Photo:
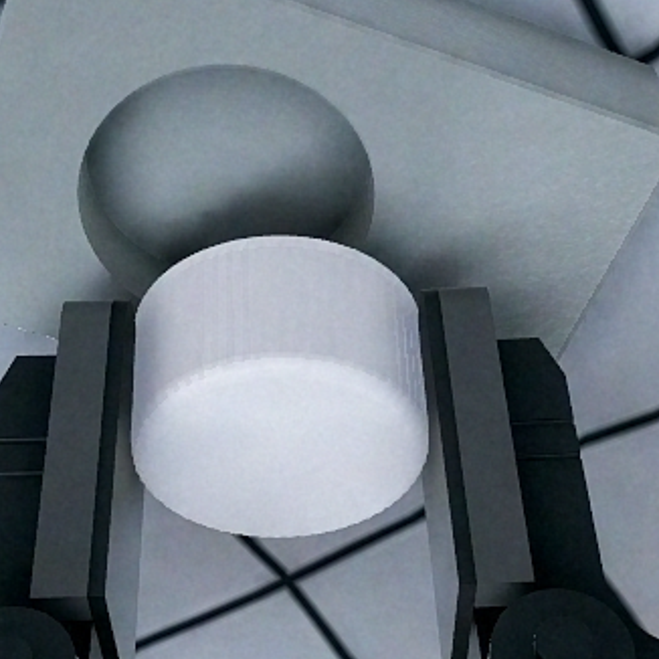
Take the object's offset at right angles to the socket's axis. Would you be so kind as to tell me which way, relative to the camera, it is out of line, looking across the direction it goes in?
Away from the camera
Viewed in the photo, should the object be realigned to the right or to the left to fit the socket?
Left
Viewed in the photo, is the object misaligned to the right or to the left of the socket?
Right
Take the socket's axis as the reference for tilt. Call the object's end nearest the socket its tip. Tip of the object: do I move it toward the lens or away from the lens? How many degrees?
Away from the lens, 14°
